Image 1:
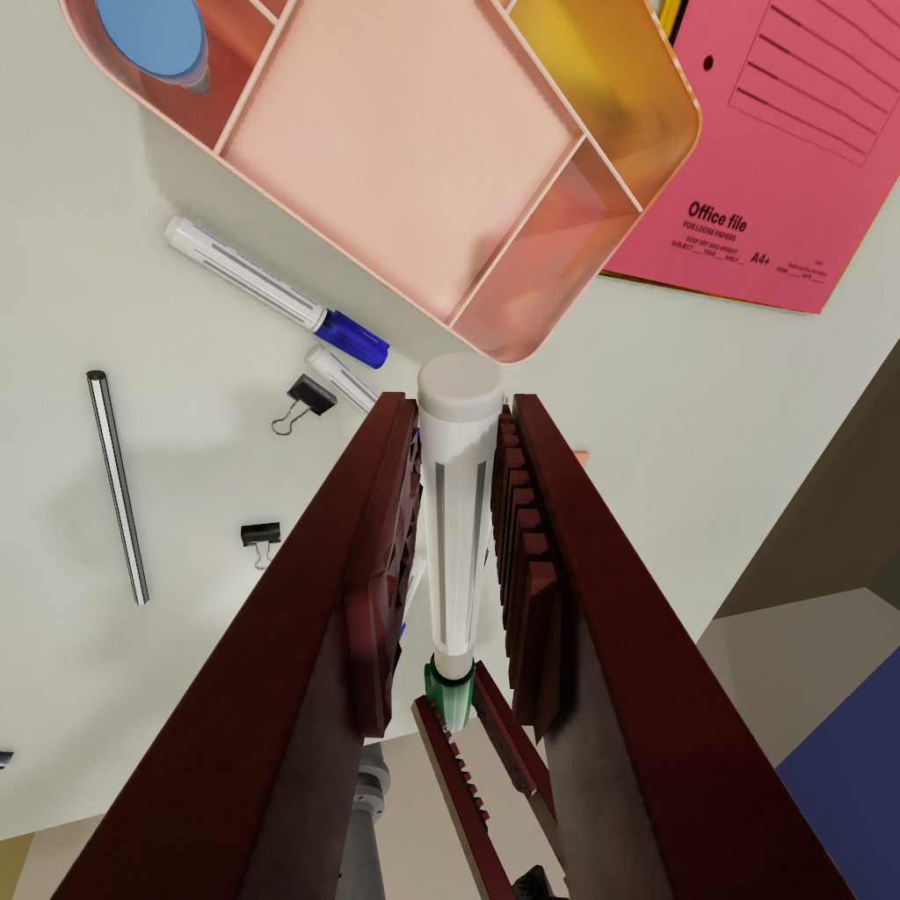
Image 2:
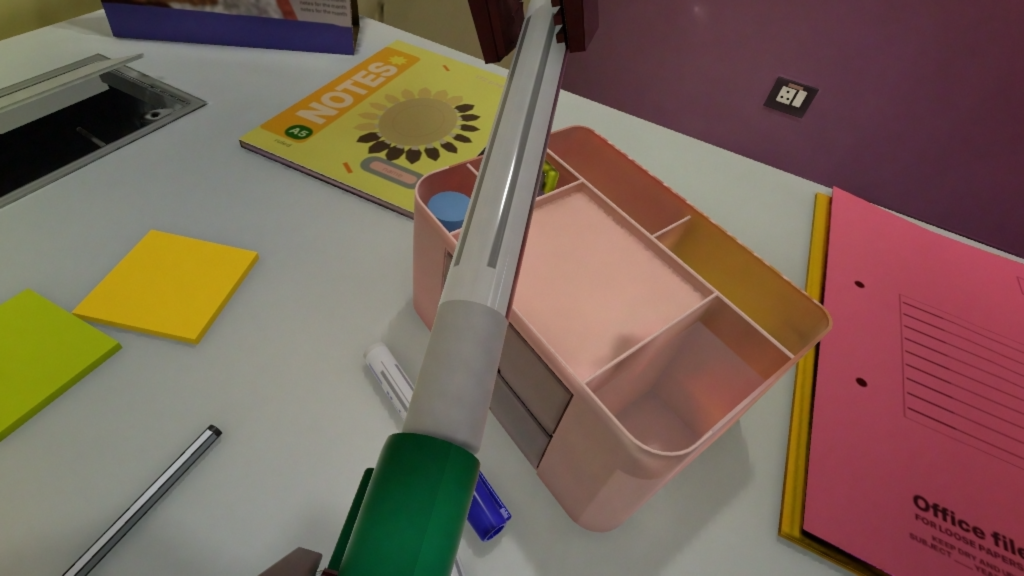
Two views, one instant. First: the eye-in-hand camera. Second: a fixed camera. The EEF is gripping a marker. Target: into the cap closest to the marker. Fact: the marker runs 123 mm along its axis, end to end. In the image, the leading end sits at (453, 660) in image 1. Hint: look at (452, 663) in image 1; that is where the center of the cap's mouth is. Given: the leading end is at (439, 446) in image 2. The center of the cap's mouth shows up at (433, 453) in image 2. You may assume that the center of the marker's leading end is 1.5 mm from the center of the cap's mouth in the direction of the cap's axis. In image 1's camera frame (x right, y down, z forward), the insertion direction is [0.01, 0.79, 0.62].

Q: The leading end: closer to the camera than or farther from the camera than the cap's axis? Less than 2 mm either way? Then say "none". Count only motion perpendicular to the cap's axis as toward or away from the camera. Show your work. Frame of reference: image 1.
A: Image 1: leading end at (453, 660), cap at (452, 663)
Image 2: leading end at (439, 446), cap at (433, 453)
Let g be the gap along the axis, d the offset away from image 1's camera, and s the offset to the right in image 1
s ≈ 0.4 mm
In image 1 it looks 1.2 mm out along the axis: 0.43 g + 0.9 d = 1.2
In image 2 it looks 1.4 mm out along the axis: 0.96 g - 0.26 d + 0.13 s = 1.4
Solving: g = 1.6 mm, d = 0.6 mm
So: none

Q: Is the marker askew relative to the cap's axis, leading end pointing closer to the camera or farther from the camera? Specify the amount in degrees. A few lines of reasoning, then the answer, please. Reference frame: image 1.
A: If it were straight, the marker would be seen about 26° from end-on
It's seen about 18° from end-on
Its rear end leans 26 - 18 = 8° closer to the camera, so its leading end points farther from the camera
So: 8° farther

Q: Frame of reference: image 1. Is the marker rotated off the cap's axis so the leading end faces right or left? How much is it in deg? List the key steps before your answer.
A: Leading end at (453, 660)
50 mm back along its center line: (455, 595)
If it were straight, that would be at (453, 573)
The difference has a component of 2.0 px right
At about 3.62 px/mm, that's 2.0 / 3.62 = 0.6 mm
Its rear end leans asin(0.6 / 50) = 1° that way, so its leading end points left
So: 1° left
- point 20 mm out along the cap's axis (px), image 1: (452, 634)
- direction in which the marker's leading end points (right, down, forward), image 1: [0.00, 0.70, 0.72]
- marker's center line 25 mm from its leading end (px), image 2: (474, 313)
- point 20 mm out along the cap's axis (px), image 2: (466, 349)
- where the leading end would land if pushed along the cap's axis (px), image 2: (436, 455)
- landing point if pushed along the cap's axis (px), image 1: (453, 662)

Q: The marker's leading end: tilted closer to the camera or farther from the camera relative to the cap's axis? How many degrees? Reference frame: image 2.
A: 7° farther
